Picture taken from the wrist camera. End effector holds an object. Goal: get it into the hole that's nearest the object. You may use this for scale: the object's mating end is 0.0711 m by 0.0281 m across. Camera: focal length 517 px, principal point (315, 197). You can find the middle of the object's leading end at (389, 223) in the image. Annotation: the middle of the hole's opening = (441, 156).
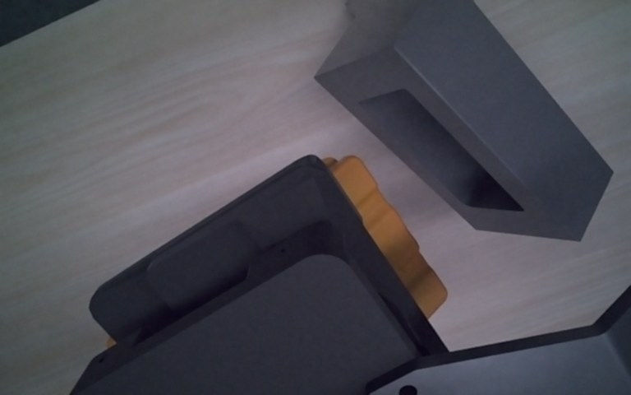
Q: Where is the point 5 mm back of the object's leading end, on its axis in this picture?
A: (380, 231)
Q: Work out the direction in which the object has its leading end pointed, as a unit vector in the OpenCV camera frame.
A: [0.73, -0.62, 0.29]
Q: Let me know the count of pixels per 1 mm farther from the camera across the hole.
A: 1.0
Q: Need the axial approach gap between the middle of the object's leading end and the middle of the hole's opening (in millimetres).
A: 36.3 mm
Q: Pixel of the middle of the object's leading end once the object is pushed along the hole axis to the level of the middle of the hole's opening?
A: (432, 151)
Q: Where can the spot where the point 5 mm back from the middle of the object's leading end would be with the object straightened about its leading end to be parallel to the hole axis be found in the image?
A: (382, 234)
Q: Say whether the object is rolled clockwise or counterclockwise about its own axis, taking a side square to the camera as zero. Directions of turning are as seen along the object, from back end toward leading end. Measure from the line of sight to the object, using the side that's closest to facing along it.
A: Clockwise
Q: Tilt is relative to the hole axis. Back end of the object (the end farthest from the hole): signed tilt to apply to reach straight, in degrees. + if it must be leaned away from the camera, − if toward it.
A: 6°
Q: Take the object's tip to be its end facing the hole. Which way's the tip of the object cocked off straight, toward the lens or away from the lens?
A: Away
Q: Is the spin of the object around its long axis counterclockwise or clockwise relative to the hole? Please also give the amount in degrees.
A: Counterclockwise, 1°
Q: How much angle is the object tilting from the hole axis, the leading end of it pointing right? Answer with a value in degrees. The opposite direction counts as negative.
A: +15
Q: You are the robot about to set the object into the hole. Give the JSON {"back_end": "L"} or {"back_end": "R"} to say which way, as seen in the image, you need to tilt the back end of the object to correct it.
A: {"back_end": "R"}
